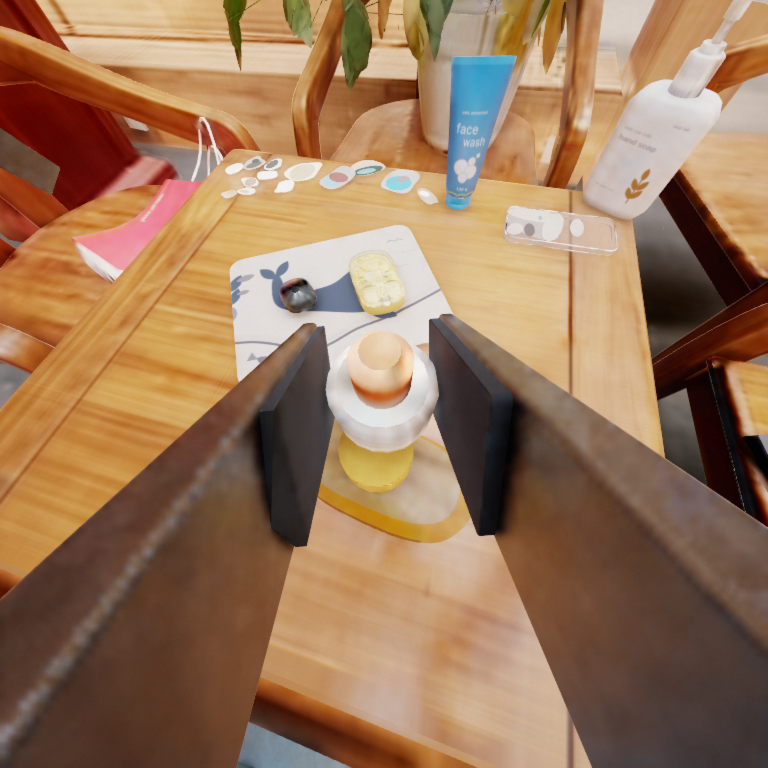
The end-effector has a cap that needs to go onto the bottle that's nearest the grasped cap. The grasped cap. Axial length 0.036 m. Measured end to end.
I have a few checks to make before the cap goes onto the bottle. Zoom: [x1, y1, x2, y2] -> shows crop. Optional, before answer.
[250, 220, 520, 490]
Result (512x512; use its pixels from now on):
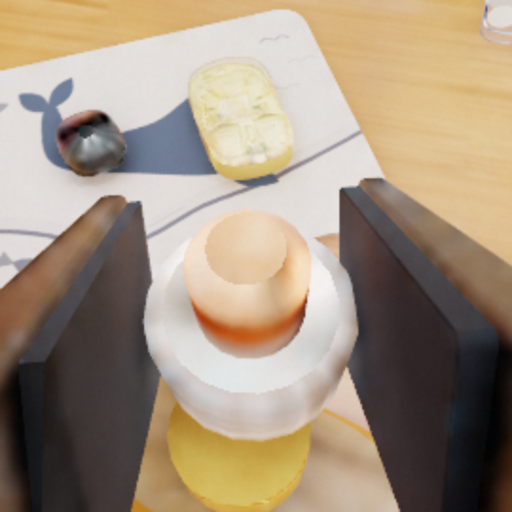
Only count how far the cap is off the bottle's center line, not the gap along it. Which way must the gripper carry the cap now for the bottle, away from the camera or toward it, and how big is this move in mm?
Toward the camera, 11.4 mm.
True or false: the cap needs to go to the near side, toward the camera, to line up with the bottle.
True
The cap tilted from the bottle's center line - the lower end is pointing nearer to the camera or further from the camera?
further
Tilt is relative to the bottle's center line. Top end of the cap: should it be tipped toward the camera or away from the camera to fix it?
away
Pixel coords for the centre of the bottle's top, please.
(238, 430)
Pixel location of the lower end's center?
(253, 350)
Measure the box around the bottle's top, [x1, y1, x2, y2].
[167, 363, 310, 505]
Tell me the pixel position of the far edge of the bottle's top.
(229, 363)
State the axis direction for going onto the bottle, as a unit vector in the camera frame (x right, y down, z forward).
[0.04, 0.45, 0.89]
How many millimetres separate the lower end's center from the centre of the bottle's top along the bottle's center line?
7.5 mm
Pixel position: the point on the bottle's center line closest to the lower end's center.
(235, 418)
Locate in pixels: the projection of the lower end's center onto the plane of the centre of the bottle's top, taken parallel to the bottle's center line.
(255, 365)
